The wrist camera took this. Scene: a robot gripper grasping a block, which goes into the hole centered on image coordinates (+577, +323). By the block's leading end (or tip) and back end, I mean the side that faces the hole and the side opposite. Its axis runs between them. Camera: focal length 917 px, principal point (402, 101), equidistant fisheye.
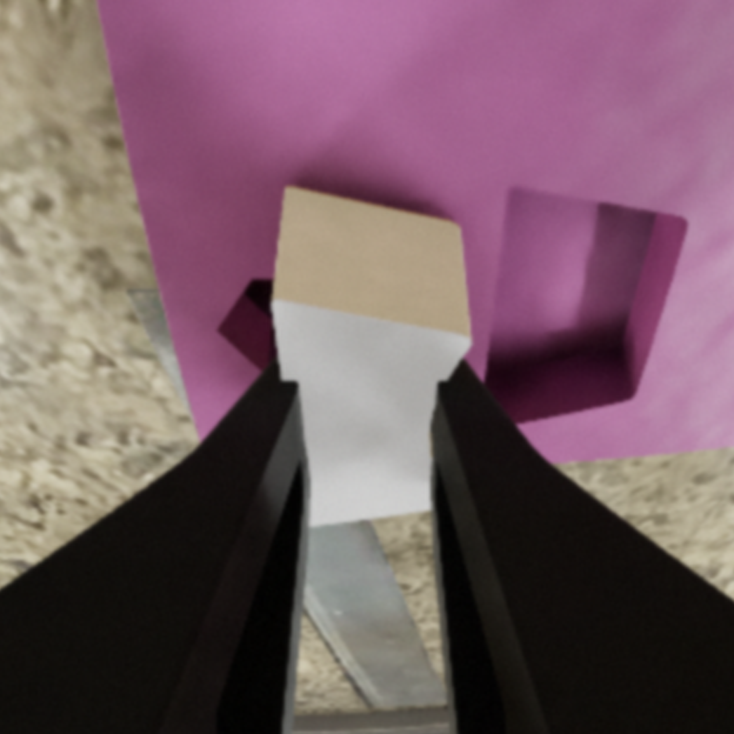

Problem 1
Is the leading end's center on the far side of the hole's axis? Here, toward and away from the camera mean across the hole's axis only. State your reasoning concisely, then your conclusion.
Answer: Leading end at (375, 322), hole at (577, 323)
Gap along the axis ≈ 1.0 mm
Pushed straight in, it lands at (375, 317)
Its miss has a component of 32.1 px towards the camera
Scale that way ≈ 4.69 px/mm
Offset = 32.1 / 4.69 = 6.8 mm
Final answer: No
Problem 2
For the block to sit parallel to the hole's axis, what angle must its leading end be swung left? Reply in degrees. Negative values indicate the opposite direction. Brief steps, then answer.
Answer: Leading end at (375, 322)
10 mm back along its center line: (375, 382)
If it were straight, that would be at (377, 382)
The difference has a component of 1.1 px left
At about 7.93 px/mm, that's 1.1 / 7.93 = 0.1 mm
Its back end leans asin(0.1 / 10) = 1° that way, so its leading end points right
Final answer: 1
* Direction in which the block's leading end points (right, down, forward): [-0.02, -0.58, 0.82]
